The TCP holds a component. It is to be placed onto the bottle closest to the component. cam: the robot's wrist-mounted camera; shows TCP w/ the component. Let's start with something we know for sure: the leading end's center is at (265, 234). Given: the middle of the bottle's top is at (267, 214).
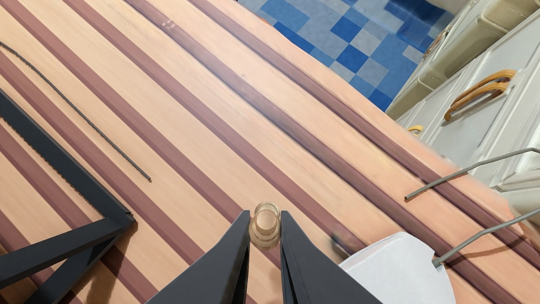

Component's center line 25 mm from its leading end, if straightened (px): (266, 238)

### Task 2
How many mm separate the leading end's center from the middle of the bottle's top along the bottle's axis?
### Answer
Hard to tell when looking along the axis: roughly 3 to 16 mm. A side view would settle it.

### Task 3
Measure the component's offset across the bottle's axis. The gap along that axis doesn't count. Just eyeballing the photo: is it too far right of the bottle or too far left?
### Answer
It's too far left.

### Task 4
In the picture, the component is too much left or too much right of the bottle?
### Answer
Too much left
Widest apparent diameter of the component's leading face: 32 px
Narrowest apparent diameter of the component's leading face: 30 px
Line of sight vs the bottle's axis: 1°
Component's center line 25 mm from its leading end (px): (265, 222)
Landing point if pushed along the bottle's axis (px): (265, 233)

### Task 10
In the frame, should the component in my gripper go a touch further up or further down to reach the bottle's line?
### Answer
up

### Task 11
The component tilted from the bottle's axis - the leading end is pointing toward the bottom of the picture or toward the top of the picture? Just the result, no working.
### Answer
Down

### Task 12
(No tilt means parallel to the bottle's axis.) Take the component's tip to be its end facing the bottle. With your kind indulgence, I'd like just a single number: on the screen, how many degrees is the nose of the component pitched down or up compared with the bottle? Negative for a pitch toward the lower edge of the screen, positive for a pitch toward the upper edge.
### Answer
-13°
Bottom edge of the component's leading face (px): (265, 250)
